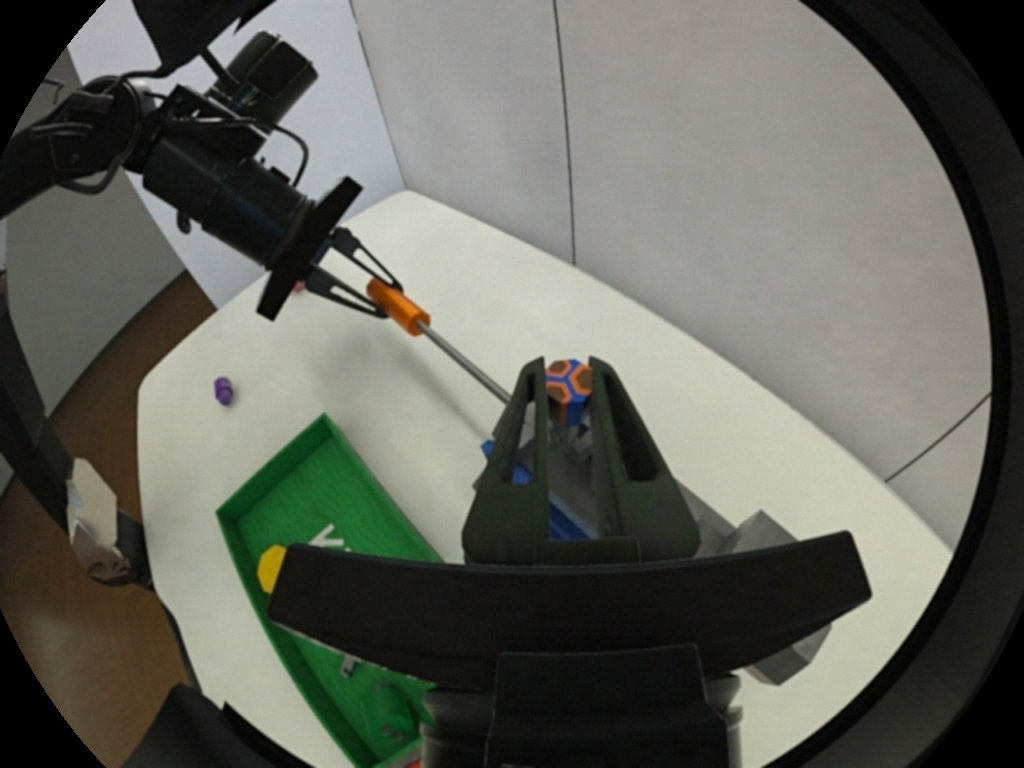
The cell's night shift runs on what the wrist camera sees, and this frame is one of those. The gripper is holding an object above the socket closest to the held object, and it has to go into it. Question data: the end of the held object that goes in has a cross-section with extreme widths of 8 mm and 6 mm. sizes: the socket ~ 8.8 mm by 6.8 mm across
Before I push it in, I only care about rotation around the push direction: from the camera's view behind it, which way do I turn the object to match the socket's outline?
Clockwise

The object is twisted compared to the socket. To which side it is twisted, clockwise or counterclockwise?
Counterclockwise

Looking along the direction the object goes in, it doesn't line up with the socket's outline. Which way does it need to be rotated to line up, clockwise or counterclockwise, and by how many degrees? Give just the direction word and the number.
clockwise 6

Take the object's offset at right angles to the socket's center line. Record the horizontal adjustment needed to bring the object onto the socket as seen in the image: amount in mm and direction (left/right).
5.3 mm right

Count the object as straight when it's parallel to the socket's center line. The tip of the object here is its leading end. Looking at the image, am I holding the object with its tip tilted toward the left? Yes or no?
Yes

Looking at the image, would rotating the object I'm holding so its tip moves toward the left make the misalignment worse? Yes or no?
Yes

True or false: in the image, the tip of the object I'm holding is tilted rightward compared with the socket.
False

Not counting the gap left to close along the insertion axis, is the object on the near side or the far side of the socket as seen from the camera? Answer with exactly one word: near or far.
near
